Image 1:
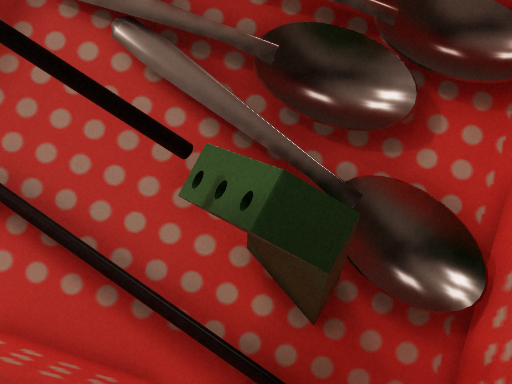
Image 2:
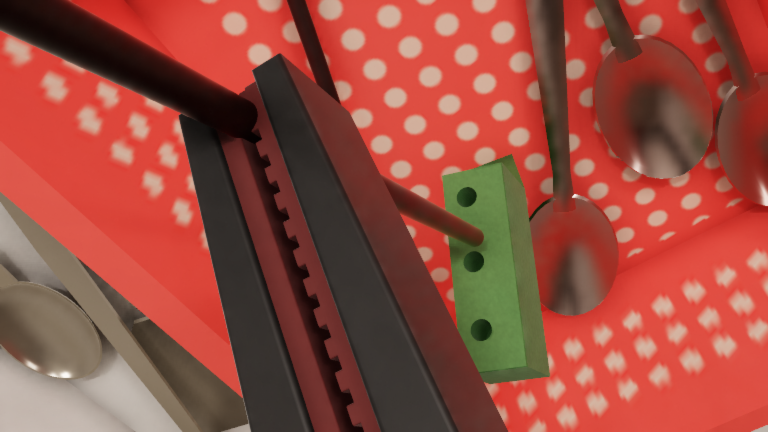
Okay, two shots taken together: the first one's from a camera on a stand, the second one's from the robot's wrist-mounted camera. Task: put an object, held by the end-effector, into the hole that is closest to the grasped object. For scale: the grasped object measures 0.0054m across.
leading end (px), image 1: [187, 151]
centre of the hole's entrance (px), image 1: [220, 189]
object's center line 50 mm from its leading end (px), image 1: [50, 63]
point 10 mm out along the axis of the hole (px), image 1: [193, 174]
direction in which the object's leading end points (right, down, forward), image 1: [0.72, 0.46, 0.52]
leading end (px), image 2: [474, 237]
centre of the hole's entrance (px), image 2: [473, 261]
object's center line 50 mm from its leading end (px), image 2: [419, 209]
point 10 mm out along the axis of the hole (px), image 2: [462, 253]
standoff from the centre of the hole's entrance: 13.7 mm
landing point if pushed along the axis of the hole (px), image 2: [489, 249]
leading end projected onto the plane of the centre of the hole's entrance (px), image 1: [225, 173]
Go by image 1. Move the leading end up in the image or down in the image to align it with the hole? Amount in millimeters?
down, 5.0 mm
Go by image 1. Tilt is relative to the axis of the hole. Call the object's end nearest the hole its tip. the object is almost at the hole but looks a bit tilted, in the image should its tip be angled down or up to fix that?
its tip should be angled up.
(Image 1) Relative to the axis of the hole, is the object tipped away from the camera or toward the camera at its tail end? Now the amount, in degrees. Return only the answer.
toward, 7.7°
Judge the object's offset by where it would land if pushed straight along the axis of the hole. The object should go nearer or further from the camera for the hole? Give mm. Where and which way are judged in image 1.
Nearer, 3.1 mm.
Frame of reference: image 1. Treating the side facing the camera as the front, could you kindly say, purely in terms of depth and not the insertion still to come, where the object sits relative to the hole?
Behind it
